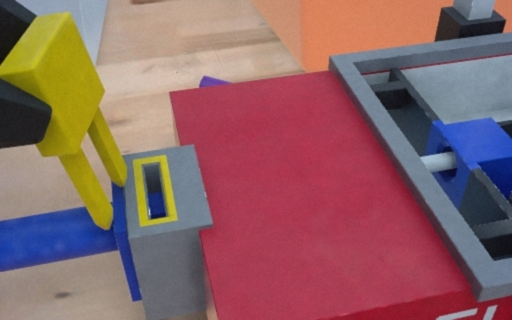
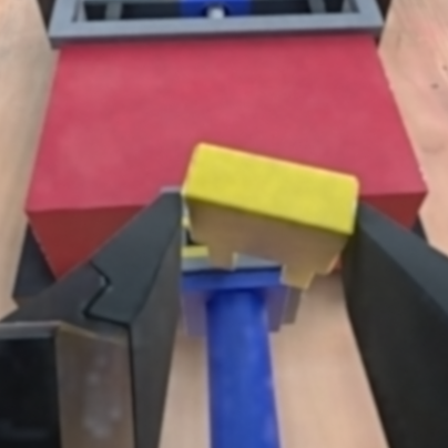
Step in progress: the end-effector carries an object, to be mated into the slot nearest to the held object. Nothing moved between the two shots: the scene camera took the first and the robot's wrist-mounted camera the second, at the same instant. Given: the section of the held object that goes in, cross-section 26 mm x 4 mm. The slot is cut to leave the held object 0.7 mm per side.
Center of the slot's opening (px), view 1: (153, 188)
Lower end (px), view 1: (116, 202)
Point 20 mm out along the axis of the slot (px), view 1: (146, 142)
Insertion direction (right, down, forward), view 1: [0.01, 0.77, 0.64]
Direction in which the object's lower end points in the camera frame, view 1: [0.20, 0.74, 0.64]
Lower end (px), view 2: (257, 272)
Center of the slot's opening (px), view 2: (232, 234)
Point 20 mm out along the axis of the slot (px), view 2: (233, 196)
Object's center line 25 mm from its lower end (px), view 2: (261, 245)
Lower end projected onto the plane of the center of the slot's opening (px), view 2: (257, 275)
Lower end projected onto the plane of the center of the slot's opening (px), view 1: (117, 206)

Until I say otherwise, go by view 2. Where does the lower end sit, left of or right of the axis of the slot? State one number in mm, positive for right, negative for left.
8

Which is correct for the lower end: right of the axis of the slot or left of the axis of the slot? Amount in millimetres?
8 mm right

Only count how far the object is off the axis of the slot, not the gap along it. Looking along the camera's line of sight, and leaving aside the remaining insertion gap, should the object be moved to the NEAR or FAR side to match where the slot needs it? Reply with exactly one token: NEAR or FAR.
FAR

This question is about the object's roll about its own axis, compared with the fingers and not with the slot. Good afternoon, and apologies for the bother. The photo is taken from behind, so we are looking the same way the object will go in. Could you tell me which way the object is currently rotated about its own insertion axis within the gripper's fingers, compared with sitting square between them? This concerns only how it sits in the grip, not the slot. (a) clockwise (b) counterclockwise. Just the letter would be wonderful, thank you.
a

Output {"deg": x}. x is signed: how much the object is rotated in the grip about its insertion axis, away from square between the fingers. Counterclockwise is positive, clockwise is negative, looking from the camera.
{"deg": -13}

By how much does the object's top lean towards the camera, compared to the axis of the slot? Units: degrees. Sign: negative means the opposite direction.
11

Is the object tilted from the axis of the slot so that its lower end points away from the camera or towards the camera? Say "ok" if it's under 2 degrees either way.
Away

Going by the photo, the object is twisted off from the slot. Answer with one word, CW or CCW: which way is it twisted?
CW

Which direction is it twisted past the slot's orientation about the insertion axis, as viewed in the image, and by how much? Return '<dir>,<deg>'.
clockwise,17

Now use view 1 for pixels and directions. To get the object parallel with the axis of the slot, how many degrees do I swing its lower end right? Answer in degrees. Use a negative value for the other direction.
-11
